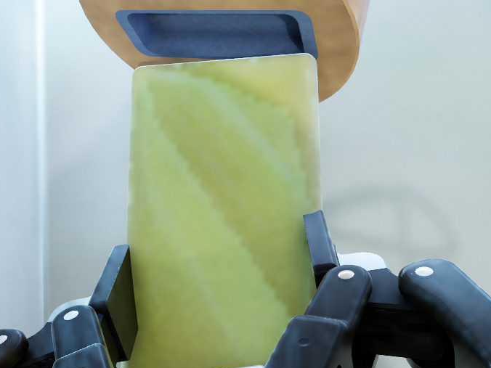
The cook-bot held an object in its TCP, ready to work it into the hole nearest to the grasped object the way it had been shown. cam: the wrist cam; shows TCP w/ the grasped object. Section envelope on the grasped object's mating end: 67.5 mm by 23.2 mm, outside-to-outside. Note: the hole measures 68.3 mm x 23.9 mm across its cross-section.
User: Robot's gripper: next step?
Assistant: Swing the object's back end 17 degrees left and 4 degrees toward the camera, pivoting on its leading end. Twist it 9 degrees counterclockwise, as seen from its back end. Shift the object 8 mm left and 1 mm toward the camera. Then slide it straight in.
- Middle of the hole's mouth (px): (213, 36)
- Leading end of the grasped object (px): (225, 70)
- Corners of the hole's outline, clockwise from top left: (123, 13), (296, 13), (306, 59), (149, 53)
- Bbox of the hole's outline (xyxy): [123, 13, 306, 59]
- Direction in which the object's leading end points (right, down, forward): [0.00, -0.98, 0.20]
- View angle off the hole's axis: 54 degrees
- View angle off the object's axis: 63 degrees
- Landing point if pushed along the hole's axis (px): (233, 45)
